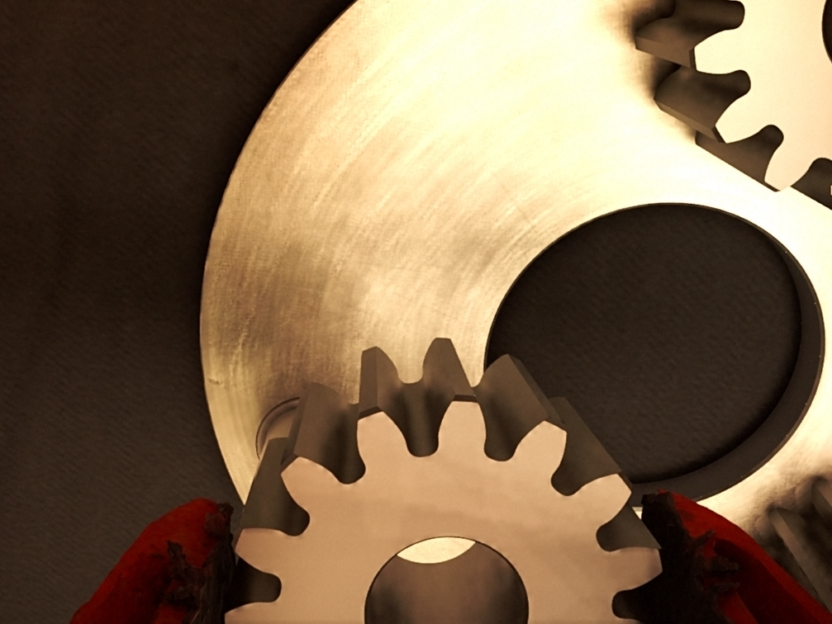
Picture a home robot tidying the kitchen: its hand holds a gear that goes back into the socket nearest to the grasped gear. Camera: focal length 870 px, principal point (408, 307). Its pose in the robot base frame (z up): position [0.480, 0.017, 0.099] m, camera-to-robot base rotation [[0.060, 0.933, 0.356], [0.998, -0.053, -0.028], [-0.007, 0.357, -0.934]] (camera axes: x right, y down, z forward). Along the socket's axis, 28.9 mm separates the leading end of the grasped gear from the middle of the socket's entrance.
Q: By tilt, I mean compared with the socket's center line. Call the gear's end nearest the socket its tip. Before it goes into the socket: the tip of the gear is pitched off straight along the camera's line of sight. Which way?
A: Away from the lens
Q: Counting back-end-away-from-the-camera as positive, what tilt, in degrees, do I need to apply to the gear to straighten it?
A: 9.3 degrees
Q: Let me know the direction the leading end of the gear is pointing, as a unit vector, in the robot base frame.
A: [0.18, -0.06, -0.98]
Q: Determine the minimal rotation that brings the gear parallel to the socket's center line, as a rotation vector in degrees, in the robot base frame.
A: [3, 11, 0]
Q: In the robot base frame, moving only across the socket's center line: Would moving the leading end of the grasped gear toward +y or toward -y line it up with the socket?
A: +y
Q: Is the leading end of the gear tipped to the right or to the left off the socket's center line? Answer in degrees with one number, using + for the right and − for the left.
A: -6.0
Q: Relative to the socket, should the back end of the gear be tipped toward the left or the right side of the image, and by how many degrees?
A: Toward the left side, 6.0 degrees
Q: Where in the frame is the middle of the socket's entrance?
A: (653, 367)
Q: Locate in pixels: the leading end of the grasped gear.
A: (429, 504)
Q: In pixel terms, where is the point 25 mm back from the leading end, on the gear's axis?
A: (446, 610)
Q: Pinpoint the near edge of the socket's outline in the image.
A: (614, 212)
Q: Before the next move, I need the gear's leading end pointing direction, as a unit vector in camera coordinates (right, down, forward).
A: [-0.04, -0.18, 0.98]
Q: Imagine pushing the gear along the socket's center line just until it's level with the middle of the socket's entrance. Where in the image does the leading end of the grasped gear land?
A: (426, 398)
